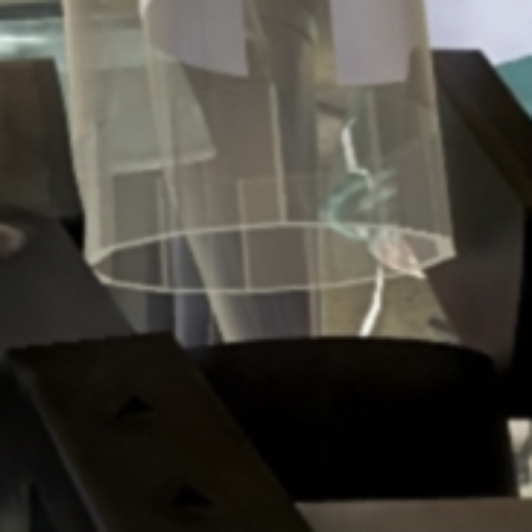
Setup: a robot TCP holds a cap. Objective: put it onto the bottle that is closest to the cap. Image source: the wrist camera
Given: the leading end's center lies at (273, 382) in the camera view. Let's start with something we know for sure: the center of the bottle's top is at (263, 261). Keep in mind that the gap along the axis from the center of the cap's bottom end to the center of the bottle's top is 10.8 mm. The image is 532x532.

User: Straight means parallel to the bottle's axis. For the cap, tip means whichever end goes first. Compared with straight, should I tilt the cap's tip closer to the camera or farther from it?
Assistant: Closer to the camera.
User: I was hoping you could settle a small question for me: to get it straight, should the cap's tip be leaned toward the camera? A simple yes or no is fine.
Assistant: Yes
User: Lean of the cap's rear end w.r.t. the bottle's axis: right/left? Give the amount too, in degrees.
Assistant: Right, 1°
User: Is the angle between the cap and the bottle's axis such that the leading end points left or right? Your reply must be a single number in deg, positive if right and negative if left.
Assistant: -1
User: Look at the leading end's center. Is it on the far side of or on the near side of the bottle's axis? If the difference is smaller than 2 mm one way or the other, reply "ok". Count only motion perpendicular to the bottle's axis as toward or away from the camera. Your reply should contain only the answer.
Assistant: Far side
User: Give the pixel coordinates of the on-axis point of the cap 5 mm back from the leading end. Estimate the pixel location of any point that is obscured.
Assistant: (279, 436)
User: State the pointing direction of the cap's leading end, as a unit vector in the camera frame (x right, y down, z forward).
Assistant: [-0.03, -0.91, 0.41]
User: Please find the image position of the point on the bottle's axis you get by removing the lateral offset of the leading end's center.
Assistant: (272, 378)
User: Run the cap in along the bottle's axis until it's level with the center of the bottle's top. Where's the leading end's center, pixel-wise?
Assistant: (264, 267)
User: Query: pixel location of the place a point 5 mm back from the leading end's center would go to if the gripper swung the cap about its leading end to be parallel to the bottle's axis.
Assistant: (278, 437)
